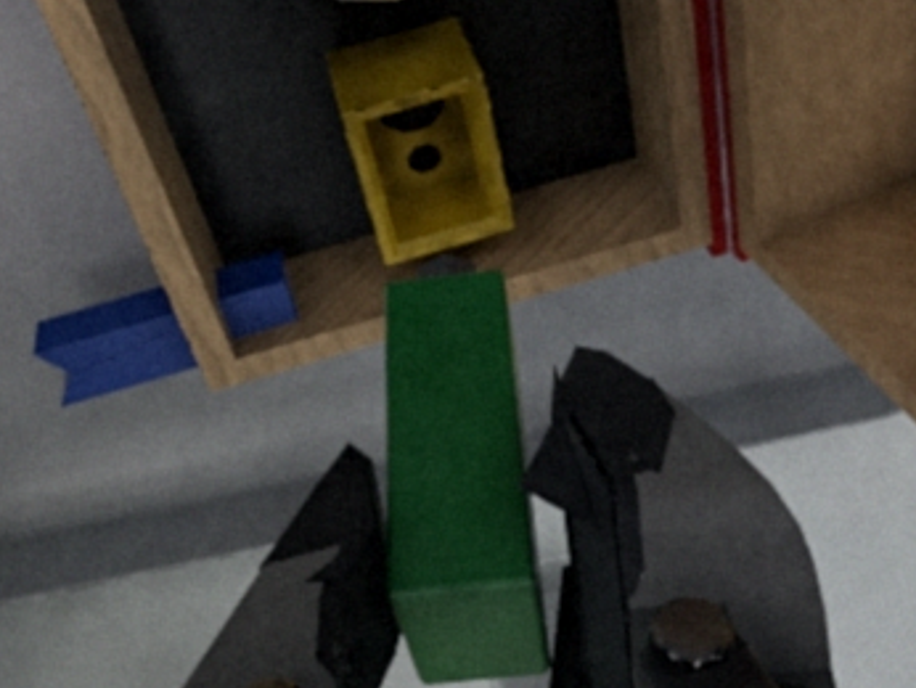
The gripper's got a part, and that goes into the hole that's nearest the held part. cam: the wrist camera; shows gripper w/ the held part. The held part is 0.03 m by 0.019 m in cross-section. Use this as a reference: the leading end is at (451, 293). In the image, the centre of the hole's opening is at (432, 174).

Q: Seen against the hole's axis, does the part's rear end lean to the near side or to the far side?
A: Far side
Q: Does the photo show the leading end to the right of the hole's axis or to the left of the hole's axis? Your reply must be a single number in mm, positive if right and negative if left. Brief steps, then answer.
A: Leading end at (451, 293), hole at (432, 174)
Gap along the axis ≈ 34.4 mm
Pushed straight in, it lands at (413, 174)
Its miss has a component of 18.1 px left
Scale that way ≈ 5.21 px/mm
Offset = 18.1 / 5.21 = 3.5 mm
=> -3.5
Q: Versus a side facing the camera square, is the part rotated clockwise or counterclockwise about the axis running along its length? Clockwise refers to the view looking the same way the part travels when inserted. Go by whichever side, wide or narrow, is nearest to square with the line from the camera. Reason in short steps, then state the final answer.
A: Across its leading end, its midline runs from (421, 296) to (481, 289)
Square to the camera, that would run from (421, 294) to (481, 291)
So it's rolled about 5° counterclockwise
=> Counterclockwise
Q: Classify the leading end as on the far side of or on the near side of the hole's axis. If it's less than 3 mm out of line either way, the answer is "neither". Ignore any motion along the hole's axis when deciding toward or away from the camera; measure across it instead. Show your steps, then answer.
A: Leading end at (451, 293), hole at (432, 174)
Gap along the axis ≈ 34.4 mm
Pushed straight in, it lands at (413, 174)
Its miss has a component of 6.7 px to the near side
Scale that way ≈ 4.14 px/mm
Offset = 6.7 / 4.14 = 1.6 mm
=> neither
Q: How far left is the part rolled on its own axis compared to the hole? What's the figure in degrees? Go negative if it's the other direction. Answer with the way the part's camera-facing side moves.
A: -3
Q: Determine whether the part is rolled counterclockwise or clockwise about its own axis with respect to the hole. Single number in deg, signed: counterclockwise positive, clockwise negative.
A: -3
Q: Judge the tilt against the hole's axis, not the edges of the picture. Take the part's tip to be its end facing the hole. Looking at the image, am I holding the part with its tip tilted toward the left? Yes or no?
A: No
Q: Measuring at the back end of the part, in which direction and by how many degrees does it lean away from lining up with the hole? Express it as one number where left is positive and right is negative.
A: +11°
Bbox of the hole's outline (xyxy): [356, 89, 501, 254]
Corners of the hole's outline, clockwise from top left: (356, 121), (472, 89), (501, 223), (395, 254)
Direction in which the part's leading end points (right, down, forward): [-0.04, -0.67, 0.74]
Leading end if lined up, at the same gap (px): (473, 293)
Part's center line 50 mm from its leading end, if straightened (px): (532, 545)
